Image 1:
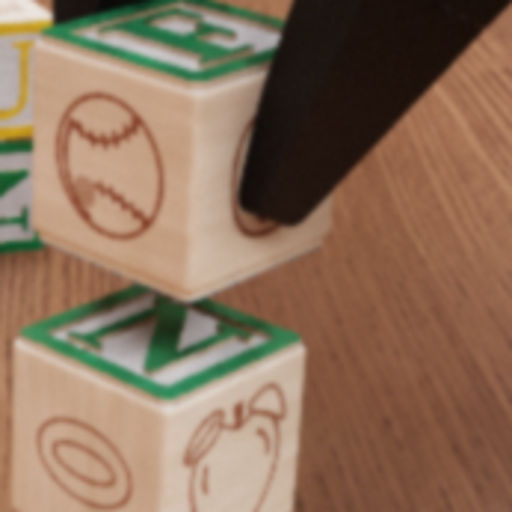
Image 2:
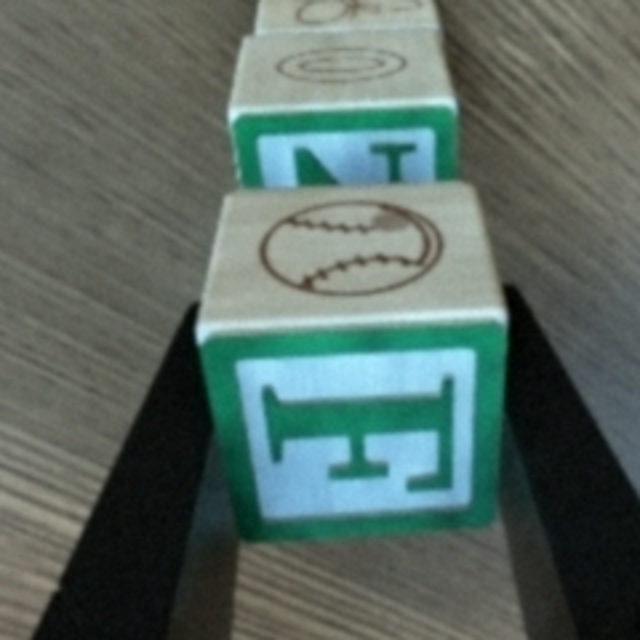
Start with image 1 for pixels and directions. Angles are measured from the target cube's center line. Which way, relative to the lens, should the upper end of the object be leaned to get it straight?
Away from the lens
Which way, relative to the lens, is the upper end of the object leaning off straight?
Toward the lens
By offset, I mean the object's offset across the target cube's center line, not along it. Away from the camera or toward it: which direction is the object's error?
Away from the camera.
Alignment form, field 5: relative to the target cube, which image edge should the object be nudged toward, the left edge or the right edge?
Left edge
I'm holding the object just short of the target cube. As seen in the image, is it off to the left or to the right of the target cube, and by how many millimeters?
To the right, 2 mm
